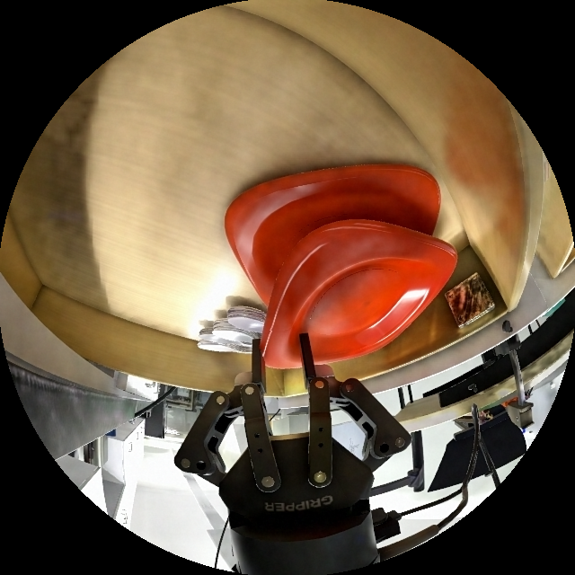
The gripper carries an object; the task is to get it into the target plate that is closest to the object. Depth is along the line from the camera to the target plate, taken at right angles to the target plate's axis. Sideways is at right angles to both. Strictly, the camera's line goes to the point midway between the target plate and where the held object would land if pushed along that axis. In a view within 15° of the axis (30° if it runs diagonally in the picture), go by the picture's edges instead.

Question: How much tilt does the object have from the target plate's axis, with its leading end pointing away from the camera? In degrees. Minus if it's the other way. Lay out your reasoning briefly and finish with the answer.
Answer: If it were straight, the object would be seen about 63° from end-on
It's seen about 61° from end-on
Its rear end leans 63 - 61 = 2° towards the camera, so its leading end points away from the camera
=> 2
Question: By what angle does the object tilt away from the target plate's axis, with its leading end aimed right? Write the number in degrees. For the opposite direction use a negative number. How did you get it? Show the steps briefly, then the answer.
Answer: Leading end at (358, 305)
10 mm back along its center line: (363, 316)
If it were straight, that would be at (361, 317)
The difference has a component of 2.6 px right
At about 1.3 px/mm, that's 2.6 / 1.3 = 2.0 mm
Its rear end leans asin(2.0 / 10) = 12° that way, so its leading end points left
=> -12
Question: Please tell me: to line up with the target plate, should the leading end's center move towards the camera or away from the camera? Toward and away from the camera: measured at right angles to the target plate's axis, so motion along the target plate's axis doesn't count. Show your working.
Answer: Leading end at (358, 305), target plate at (343, 266)
Gap along the axis ≈ 28.1 mm
Pushed straight in, it lands at (350, 277)
Its miss has a component of 12.6 px away from the camera
Scale that way ≈ 0.73 px/mm
Offset = 12.6 / 0.73 = 17.3 mm
=> towards
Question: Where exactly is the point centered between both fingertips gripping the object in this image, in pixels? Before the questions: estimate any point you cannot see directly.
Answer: (281, 343)
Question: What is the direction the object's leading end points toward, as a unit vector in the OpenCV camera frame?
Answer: [-0.22, -0.72, 0.66]
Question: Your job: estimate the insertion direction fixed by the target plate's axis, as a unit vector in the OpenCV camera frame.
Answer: [-0.05, -0.81, 0.58]
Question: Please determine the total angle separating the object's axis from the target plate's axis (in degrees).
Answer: 12
